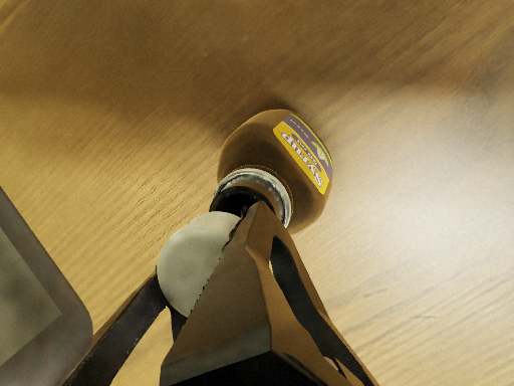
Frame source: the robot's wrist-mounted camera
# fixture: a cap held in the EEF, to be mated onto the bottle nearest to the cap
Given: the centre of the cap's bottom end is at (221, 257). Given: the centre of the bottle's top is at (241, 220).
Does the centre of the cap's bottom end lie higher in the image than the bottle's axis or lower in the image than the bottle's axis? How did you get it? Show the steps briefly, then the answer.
Leading end at (221, 257), bottle at (241, 220)
Gap along the axis ≈ 19.7 mm
Pushed straight on, it lands at (239, 233)
Its miss has a component of 13.1 px toward the bottom of the picture
Scale that way ≈ 2.71 px/mm
Offset = 13.1 / 2.71 = 4.8 mm
Answer: Lower
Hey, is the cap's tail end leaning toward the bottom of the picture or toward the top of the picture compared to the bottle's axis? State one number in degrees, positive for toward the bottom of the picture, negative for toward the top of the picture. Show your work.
Leading end at (221, 257)
10 mm back along its center line: (209, 270)
If it were straight, that would be at (211, 272)
The difference has a component of 2.4 px toward the top of the picture
At about 3.13 px/mm, that's 2.4 / 3.13 = 0.8 mm
Its tail end leans asin(0.8 / 10) = 5° that way, so its leading end points toward the bottom of the picture
Answer: -5
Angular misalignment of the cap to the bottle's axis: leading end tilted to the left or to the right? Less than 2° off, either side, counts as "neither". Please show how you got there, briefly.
Leading end at (221, 257)
10 mm back along its center line: (209, 270)
If it were straight, that would be at (211, 272)
The difference has a component of 1.8 px to the left
At about 3.32 px/mm, that's 1.8 / 3.32 = 0.5 mm
Its tail end leans asin(0.5 / 10) = 3° that way, so its leading end points to the right
Answer: Right
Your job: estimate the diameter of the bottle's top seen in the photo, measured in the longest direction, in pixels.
72 px
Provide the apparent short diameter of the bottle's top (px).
64 px
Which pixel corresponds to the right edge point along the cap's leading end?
(268, 263)
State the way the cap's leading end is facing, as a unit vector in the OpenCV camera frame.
[0.29, -0.23, 0.93]
